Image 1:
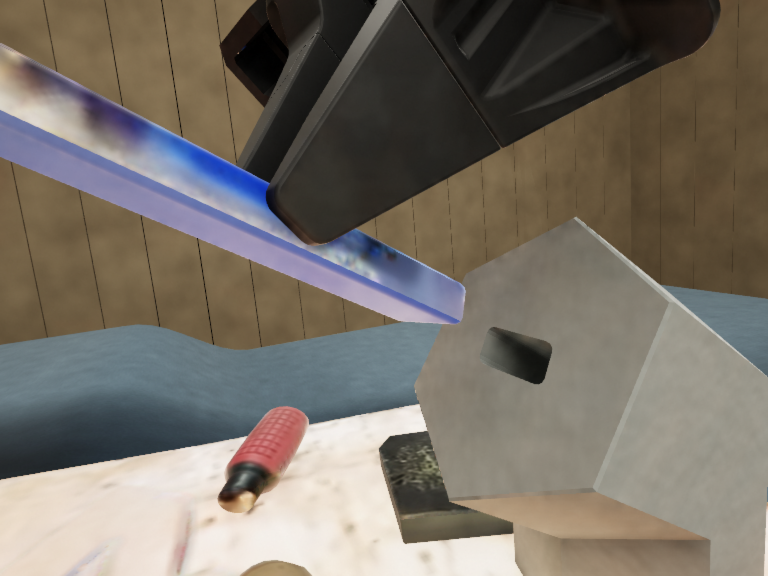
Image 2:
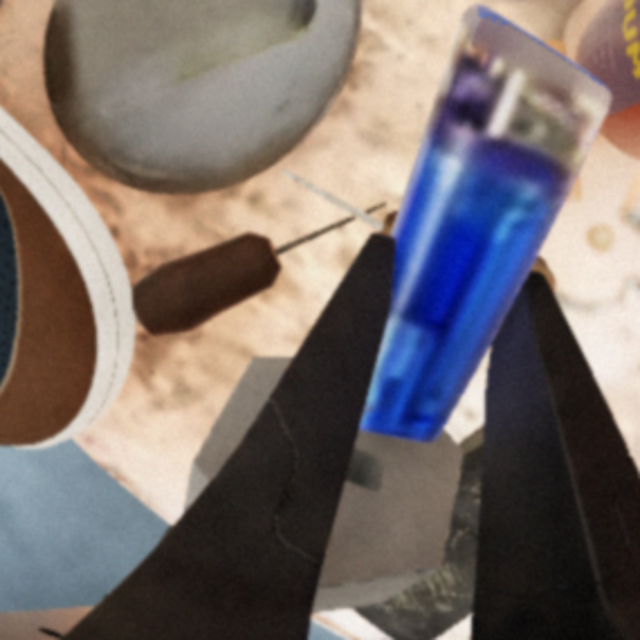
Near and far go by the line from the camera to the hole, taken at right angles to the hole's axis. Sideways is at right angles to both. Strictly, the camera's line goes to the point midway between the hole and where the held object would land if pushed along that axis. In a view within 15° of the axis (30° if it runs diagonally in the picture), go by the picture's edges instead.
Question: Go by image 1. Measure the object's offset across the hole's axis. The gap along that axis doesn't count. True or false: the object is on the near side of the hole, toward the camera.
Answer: False
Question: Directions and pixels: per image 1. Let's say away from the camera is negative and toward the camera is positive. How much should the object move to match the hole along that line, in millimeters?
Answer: +3.2 mm
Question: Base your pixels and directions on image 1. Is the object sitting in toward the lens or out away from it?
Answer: out
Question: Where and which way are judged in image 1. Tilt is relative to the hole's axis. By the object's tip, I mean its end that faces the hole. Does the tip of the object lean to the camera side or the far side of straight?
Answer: It leans to the far side, by 7°.
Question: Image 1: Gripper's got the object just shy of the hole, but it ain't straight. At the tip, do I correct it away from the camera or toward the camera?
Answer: Toward
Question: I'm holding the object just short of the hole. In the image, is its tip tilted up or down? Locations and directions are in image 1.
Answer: Up
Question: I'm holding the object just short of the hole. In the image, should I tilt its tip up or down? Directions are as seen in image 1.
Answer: Down
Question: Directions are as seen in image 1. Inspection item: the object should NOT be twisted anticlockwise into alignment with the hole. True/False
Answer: True
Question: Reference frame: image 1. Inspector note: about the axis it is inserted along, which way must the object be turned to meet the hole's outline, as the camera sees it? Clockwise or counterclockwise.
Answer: clockwise
